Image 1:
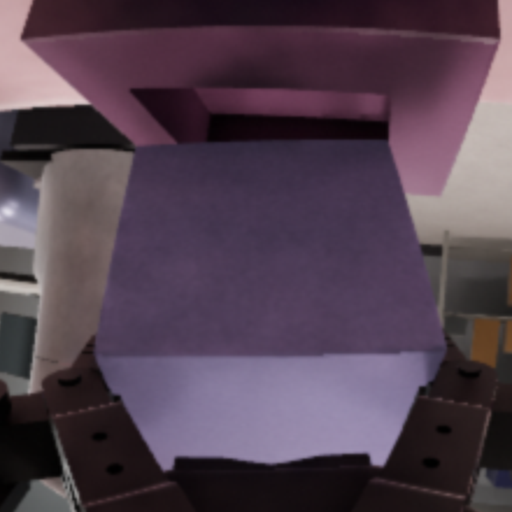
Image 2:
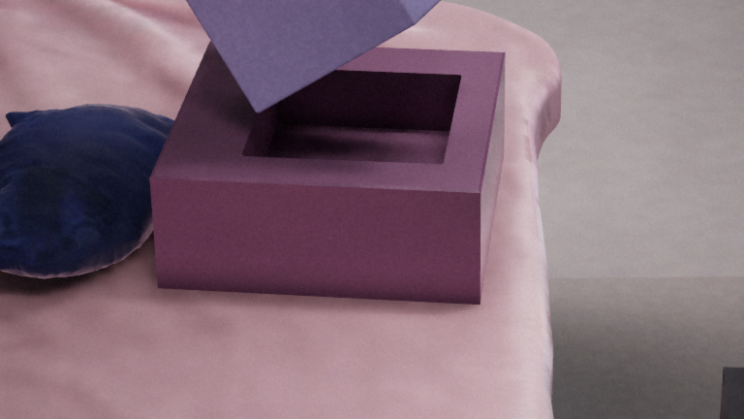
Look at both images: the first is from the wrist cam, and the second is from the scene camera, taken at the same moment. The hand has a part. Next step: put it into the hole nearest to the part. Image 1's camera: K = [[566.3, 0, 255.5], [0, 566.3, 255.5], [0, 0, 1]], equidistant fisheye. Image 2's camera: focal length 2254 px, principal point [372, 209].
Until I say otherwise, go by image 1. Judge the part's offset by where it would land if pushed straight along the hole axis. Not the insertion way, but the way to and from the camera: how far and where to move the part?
4.7 mm closer to the camera
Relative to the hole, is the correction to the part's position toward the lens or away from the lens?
Toward the lens
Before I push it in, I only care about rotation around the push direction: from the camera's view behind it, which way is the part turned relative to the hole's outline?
Clockwise
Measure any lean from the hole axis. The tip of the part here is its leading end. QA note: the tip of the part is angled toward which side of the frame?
Left
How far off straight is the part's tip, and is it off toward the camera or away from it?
35°, away from the camera
